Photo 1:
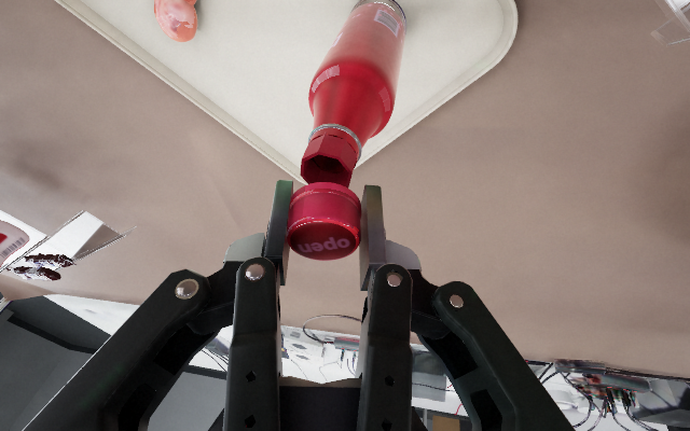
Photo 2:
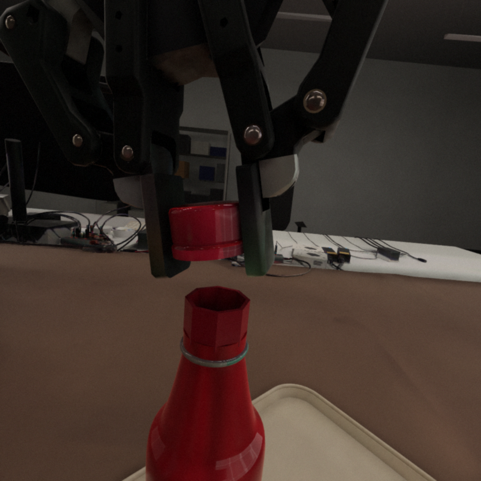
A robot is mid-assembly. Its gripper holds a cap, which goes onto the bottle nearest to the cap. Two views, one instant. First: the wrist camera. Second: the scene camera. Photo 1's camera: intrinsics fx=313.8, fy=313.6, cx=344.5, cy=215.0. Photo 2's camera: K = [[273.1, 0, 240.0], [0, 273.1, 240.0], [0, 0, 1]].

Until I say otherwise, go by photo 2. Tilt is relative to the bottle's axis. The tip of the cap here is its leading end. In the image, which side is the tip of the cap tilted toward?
Right
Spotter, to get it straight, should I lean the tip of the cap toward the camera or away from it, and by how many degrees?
Away from the camera, 3.1°
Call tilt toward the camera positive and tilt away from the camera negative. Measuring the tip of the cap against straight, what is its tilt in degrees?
+3.1°
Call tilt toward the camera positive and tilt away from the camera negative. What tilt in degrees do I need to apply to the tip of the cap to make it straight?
-3.1°
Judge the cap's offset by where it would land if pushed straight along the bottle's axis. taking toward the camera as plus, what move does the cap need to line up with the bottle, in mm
+3.6 mm
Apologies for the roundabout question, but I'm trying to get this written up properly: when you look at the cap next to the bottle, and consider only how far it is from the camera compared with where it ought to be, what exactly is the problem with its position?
It's too far from the camera
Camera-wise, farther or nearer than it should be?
Farther
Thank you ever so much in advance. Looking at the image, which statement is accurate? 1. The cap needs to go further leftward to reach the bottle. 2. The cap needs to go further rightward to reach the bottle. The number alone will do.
2
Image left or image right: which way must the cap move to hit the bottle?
Image right
